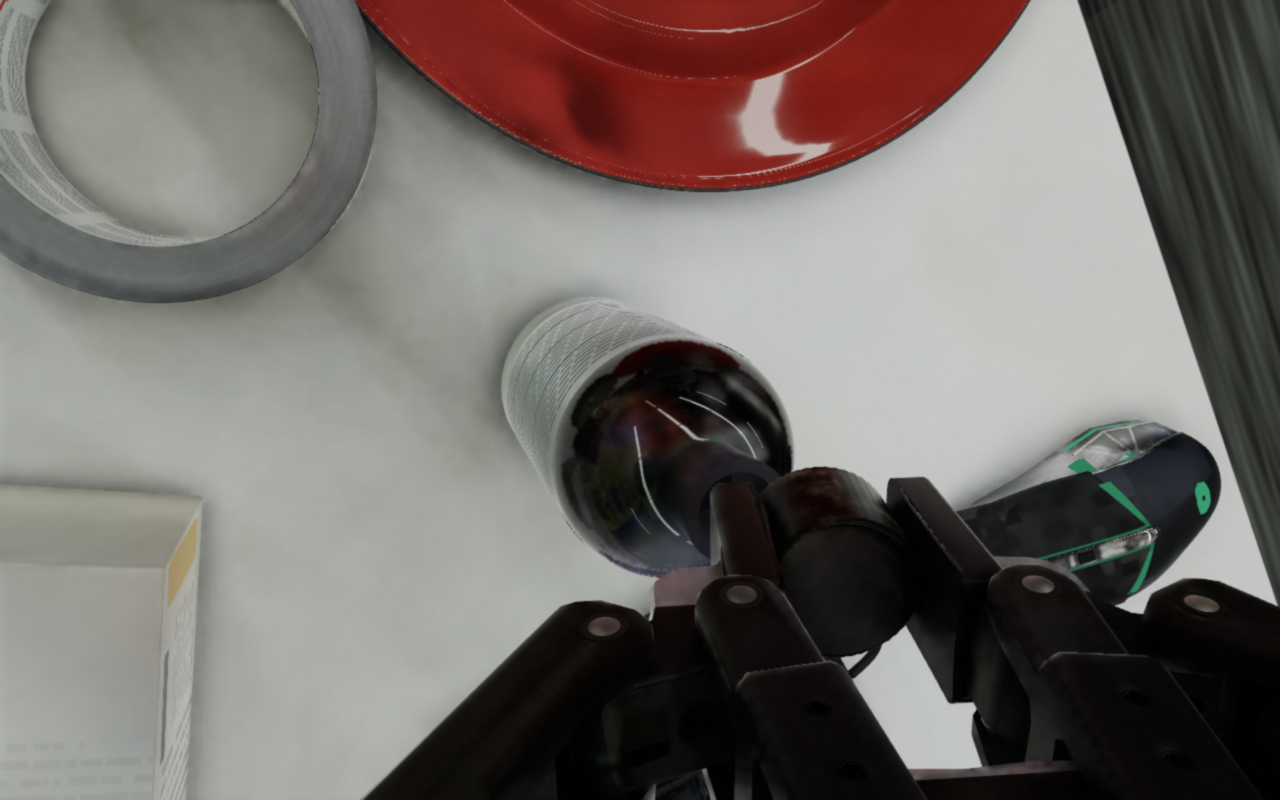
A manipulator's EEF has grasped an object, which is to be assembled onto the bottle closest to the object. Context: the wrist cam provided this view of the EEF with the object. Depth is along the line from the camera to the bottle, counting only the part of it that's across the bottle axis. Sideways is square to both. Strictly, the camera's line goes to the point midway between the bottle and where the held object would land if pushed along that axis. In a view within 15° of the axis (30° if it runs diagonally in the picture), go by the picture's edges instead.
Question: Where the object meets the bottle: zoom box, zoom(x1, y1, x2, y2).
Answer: zoom(610, 330, 990, 710)
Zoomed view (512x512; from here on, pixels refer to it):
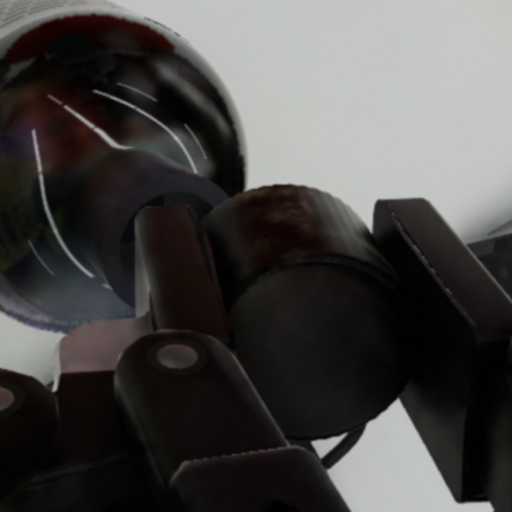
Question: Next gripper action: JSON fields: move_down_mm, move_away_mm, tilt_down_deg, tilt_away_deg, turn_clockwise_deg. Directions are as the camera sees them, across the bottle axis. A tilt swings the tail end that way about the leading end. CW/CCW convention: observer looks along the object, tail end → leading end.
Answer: {"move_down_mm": 6.2, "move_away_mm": -3.8, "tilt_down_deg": -15, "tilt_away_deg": 6, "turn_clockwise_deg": 0}
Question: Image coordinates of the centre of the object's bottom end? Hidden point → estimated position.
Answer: [276, 273]
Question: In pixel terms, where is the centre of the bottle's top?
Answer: [172, 245]
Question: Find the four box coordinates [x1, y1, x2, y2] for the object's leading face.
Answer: [177, 182, 376, 358]
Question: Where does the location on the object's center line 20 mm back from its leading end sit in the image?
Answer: [311, 353]
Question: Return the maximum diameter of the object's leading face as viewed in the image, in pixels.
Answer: 202 px
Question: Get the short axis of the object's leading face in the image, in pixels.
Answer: 172 px
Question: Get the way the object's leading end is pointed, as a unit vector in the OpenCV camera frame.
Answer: [-0.03, -0.35, 0.94]
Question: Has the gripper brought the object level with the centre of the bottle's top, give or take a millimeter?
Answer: No
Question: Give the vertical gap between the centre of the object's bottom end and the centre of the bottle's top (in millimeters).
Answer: 20 mm
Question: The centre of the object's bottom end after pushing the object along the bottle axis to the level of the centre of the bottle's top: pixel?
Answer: [215, 226]
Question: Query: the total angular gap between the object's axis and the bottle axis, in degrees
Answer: 16 deg
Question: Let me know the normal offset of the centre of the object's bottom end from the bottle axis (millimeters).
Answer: 7 mm
